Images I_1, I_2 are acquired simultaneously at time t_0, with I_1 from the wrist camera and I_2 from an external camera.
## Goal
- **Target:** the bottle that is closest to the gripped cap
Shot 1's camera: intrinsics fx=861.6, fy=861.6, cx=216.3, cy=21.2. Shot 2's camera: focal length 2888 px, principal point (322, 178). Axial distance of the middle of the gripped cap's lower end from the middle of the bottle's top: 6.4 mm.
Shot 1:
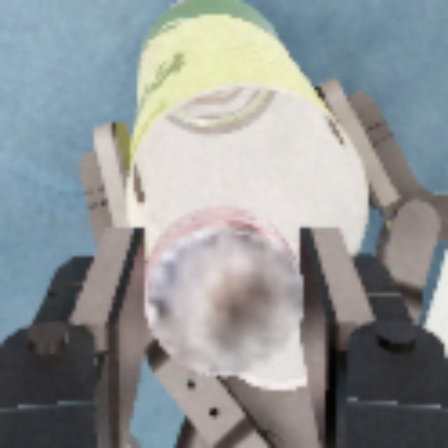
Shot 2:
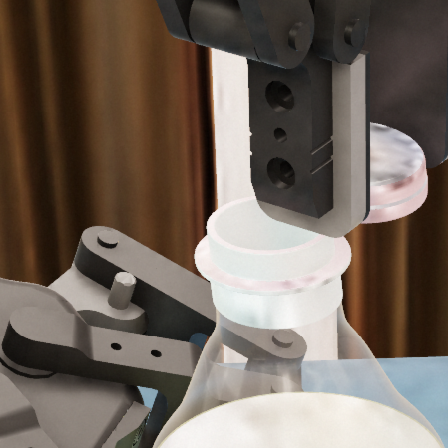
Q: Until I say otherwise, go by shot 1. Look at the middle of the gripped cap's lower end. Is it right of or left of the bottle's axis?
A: Left

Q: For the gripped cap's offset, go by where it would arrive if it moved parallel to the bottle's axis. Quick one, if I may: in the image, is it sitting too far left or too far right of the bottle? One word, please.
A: left

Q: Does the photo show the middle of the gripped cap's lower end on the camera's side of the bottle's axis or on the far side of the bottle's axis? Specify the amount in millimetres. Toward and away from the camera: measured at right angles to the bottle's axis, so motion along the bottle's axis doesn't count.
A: Camera's side, 14.0 mm

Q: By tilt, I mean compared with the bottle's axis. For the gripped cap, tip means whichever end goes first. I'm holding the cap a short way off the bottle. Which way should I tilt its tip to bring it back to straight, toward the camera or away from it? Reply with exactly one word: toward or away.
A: toward
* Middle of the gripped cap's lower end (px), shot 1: (222, 282)
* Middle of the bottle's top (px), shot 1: (280, 330)
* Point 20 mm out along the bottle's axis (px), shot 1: (289, 391)
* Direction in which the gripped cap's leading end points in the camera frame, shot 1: [0.01, -0.08, 1.00]
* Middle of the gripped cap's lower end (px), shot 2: (355, 187)
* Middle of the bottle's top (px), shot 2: (269, 222)
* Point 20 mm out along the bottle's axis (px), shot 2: (266, 132)
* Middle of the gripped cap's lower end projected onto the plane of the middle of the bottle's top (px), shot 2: (355, 216)
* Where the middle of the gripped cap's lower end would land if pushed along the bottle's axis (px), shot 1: (221, 266)

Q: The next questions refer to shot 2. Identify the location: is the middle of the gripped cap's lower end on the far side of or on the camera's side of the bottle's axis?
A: Far side

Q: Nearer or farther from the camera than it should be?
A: farther
